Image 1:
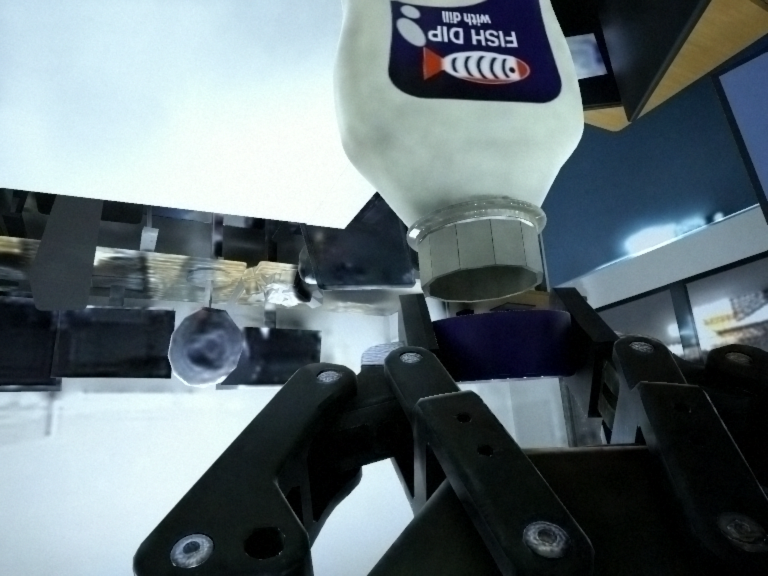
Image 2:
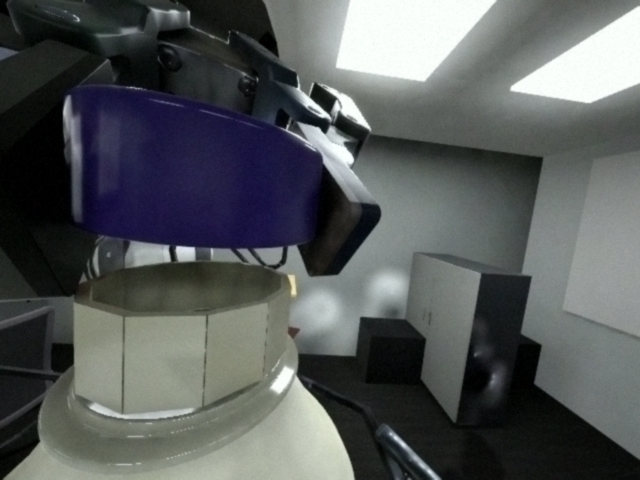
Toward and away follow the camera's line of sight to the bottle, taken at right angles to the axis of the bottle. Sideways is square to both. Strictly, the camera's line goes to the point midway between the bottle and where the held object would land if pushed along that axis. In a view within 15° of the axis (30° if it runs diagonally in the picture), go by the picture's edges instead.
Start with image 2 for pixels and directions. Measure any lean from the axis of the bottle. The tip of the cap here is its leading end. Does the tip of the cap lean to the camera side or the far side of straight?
It leans to the far side, by 6°.

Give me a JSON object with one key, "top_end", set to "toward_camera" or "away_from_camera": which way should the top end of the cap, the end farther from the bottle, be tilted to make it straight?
{"top_end": "away_from_camera"}

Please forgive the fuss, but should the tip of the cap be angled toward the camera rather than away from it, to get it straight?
Yes

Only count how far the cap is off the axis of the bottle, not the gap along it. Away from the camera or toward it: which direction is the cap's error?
Away from the camera.

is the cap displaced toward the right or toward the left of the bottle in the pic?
toward the right

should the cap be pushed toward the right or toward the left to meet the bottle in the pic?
toward the left
